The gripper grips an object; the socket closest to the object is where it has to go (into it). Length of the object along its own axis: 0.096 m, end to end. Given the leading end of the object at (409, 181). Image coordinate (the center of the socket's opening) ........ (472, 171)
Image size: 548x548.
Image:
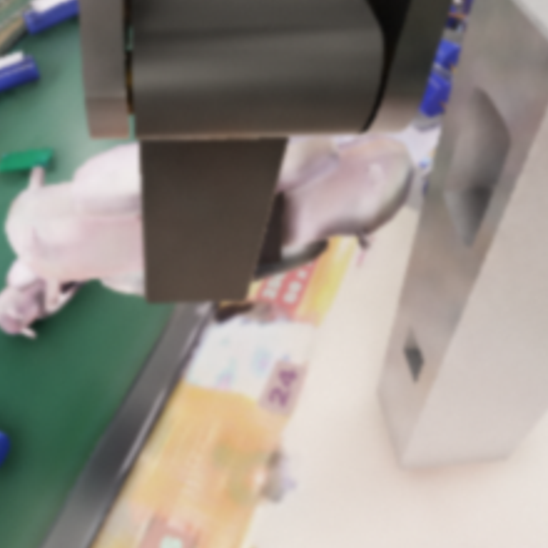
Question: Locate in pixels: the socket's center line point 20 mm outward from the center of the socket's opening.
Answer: (379, 188)
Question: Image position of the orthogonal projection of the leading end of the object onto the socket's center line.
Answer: (411, 182)
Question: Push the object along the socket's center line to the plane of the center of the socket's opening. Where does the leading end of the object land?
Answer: (469, 171)
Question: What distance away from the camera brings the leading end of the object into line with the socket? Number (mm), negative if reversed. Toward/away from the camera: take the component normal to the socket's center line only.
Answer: -1.5
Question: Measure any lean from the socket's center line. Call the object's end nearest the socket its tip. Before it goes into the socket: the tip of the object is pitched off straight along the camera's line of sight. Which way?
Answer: Away from the lens
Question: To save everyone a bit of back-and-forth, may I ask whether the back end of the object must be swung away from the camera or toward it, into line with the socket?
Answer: Away
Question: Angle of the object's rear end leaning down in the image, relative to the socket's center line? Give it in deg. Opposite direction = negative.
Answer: -1
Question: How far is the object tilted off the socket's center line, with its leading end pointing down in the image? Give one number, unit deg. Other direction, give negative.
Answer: 1
